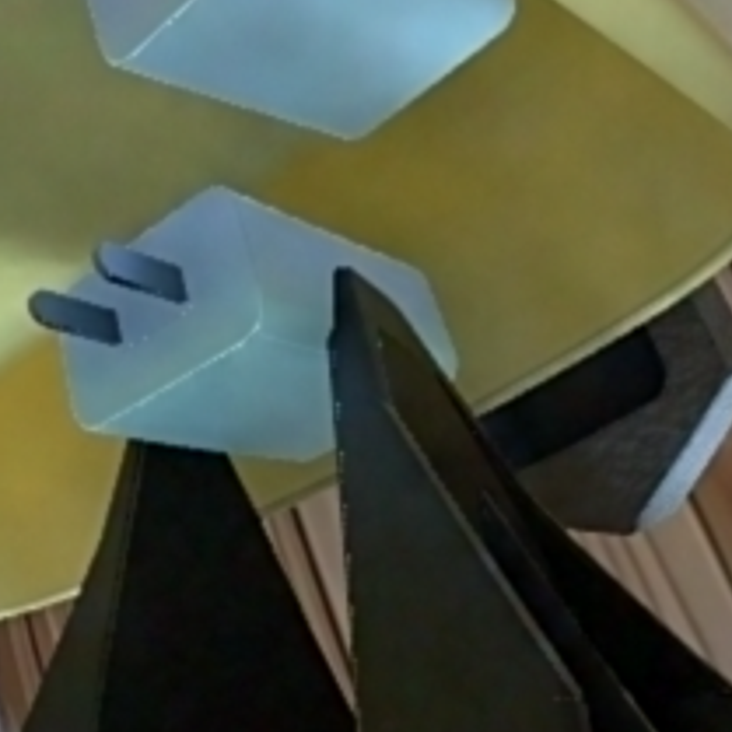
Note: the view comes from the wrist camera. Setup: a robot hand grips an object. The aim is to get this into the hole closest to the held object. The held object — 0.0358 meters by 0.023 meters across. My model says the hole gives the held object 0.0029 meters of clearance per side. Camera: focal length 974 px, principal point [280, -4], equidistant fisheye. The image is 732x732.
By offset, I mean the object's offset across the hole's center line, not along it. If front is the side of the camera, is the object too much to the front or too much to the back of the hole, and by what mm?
Too much to the back, 15.6 mm.
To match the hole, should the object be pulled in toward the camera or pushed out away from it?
Pulled in
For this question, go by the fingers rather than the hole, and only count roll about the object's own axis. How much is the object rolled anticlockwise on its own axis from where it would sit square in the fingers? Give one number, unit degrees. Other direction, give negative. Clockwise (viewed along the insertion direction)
0
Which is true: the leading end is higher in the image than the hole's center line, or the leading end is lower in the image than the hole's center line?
Higher
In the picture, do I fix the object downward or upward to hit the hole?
Fix it downward in the picture.
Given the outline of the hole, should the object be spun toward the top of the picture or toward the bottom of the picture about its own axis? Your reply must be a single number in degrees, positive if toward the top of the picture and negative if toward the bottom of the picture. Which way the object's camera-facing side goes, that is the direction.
-2
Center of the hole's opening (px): [554, 374]
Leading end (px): [355, 366]
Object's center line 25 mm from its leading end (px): [258, 342]
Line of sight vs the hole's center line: 24°
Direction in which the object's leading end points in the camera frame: [0.62, 0.42, 0.66]
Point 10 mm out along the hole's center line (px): [532, 375]
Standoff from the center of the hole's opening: 44.9 mm
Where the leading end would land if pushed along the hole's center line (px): [484, 363]
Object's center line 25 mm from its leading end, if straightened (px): [255, 365]
